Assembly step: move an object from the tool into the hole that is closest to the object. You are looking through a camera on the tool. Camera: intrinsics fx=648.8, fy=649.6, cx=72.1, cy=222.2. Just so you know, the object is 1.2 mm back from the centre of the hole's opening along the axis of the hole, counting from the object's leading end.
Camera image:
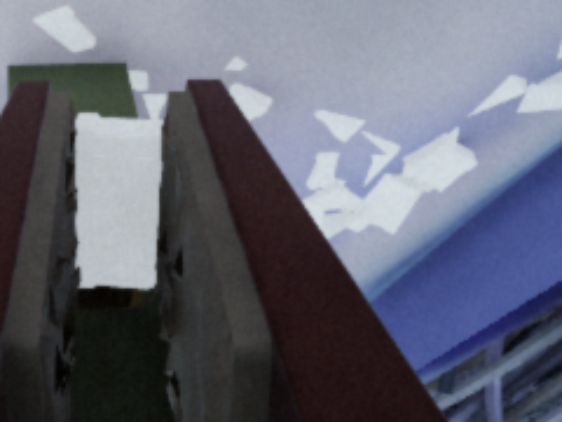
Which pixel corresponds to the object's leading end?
(116, 279)
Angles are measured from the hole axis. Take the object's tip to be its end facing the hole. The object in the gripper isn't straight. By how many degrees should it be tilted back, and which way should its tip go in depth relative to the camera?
15°, tip away from the camera
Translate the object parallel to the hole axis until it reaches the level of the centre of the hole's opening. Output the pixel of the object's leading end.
(116, 285)
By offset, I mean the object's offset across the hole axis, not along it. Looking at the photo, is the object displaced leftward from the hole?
No
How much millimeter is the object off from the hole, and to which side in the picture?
2.3 mm to the right
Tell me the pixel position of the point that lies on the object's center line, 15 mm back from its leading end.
(118, 168)
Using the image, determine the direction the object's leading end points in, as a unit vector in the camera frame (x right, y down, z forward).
[0.02, 0.85, 0.52]
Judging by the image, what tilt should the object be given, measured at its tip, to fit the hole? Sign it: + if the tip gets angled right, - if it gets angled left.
-4°
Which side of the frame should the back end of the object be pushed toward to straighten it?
Right
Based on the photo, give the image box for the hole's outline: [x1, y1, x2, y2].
[52, 268, 142, 310]
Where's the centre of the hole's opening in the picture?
(96, 288)
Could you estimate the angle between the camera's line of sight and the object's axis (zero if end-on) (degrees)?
53
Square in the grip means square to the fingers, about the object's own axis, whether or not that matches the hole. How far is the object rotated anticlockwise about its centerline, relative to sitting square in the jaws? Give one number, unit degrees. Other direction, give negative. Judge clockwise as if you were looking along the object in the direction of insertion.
-7
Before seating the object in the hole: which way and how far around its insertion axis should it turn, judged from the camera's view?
counterclockwise 13°
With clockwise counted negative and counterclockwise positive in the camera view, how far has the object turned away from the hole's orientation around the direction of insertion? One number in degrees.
-13°
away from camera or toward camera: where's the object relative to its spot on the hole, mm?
away from camera, 0.8 mm
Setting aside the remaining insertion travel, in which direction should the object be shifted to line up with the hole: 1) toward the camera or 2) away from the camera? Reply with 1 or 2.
1
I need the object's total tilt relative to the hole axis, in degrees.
15
